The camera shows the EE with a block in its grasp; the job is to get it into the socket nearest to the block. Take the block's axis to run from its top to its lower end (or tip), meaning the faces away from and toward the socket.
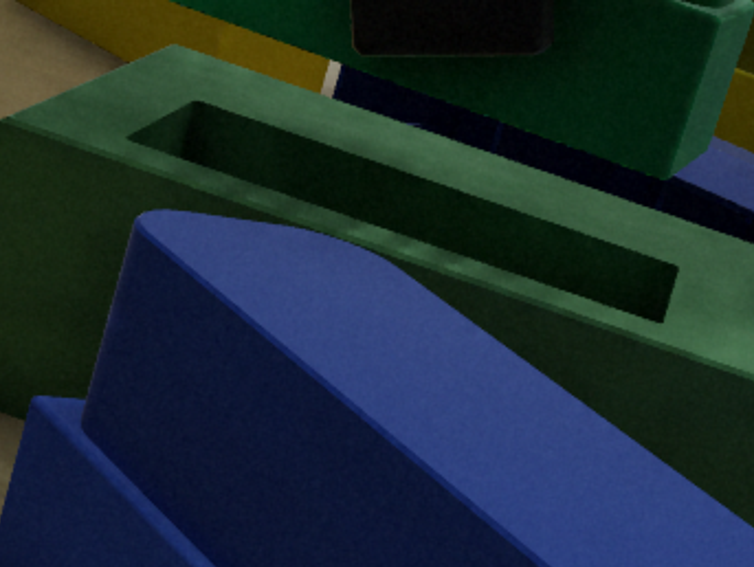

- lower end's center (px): (440, 75)
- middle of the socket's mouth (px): (416, 206)
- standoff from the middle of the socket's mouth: 16 mm
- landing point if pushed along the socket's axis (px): (402, 202)
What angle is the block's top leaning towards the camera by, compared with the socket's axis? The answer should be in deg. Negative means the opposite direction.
0
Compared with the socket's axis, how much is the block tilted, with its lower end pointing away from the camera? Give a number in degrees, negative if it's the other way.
0
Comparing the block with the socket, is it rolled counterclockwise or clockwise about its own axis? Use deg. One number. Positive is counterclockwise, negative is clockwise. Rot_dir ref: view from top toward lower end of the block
-6
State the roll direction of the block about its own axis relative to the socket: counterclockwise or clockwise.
clockwise
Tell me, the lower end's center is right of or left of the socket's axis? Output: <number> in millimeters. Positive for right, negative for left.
-2
